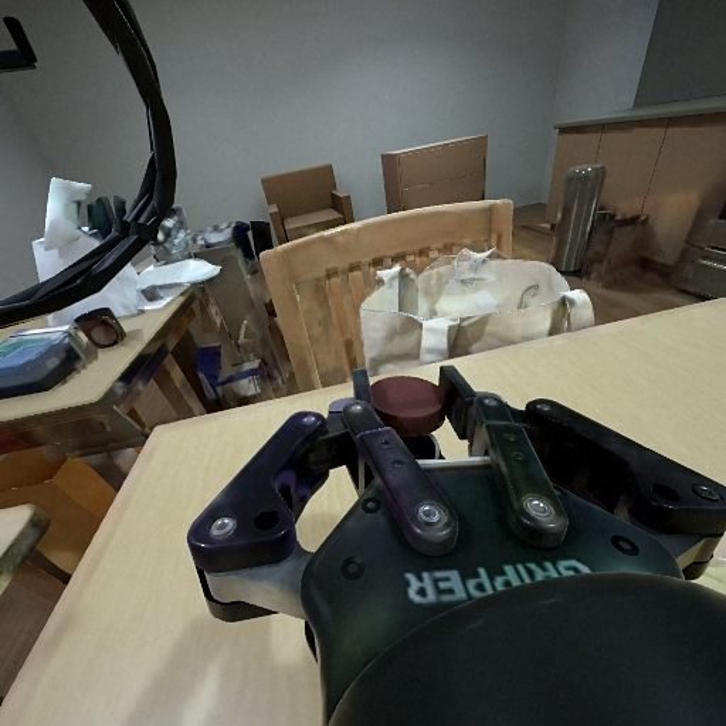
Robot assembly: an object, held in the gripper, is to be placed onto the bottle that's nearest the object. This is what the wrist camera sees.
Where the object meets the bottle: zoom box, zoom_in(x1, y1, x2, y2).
zoom_in(350, 370, 500, 520)
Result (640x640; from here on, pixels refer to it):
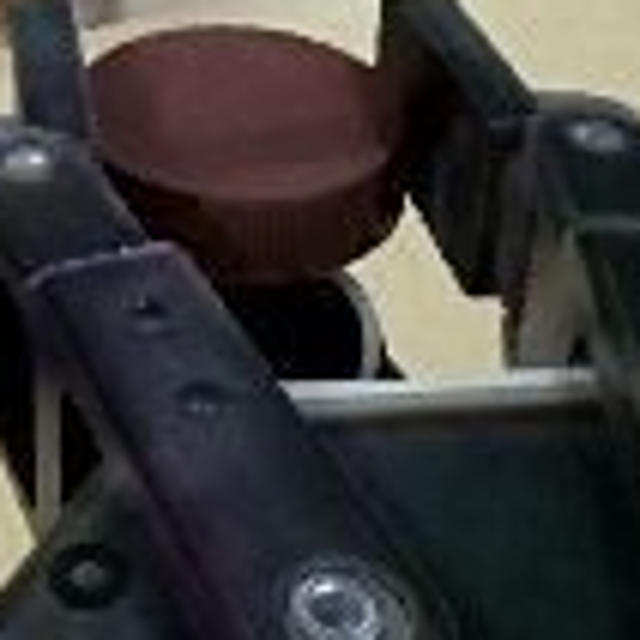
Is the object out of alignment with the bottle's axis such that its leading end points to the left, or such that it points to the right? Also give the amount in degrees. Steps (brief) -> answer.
Leading end at [231, 176]
10 mm back along its center line: [235, 106]
If it were straight, that would be at [224, 115]
The difference has a component of 12.3 px to the right
At about 8.47 px/mm, that's 12.3 / 8.47 = 1.5 mm
Its rear end leans asin(1.5 / 10) = 9° that way, so its leading end points to the left
Final answer: 9 degrees left
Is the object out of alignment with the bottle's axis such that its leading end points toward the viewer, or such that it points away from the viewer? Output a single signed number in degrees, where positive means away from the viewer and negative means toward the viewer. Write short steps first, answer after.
If it were straight, the object would be seen about 46° from end-on
It's seen about 56° from end-on
Its rear end leans 56 - 46 = 10° away from the viewer, so its leading end points toward the viewer
Final answer: -10
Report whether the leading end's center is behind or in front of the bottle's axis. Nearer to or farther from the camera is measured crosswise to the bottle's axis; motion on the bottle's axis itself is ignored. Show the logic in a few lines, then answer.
Leading end at [231, 176], bottle at [240, 334]
Gap along the axis ≈ 21.5 mm
Pushed straight on, it lands at [246, 295]
Its miss has a component of 38.4 px away from the viewer
Scale that way ≈ 6.08 px/mm
Offset = 38.4 / 6.08 = 6.3 mm
Final answer: behind
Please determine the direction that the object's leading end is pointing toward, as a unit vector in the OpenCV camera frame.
[0.01, 0.90, 0.43]
